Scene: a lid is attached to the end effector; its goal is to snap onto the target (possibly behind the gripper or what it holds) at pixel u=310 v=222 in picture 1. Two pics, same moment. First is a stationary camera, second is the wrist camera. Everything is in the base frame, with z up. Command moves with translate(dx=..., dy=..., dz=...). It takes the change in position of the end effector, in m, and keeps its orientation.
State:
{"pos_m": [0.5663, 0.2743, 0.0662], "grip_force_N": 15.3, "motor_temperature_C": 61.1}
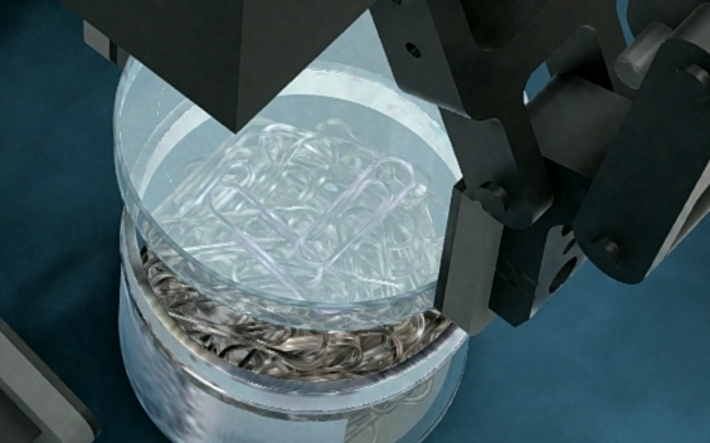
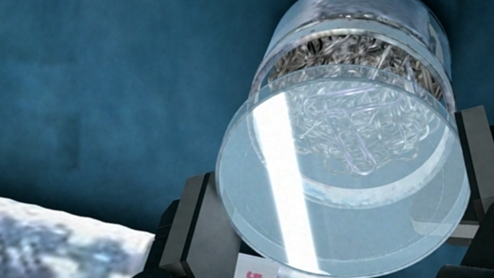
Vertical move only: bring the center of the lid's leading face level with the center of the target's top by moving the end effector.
translate(dx=0.0000, dy=0.0000, dz=-0.0232)

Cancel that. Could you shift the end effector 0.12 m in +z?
translate(dx=0.0000, dy=0.0000, dz=0.1200)
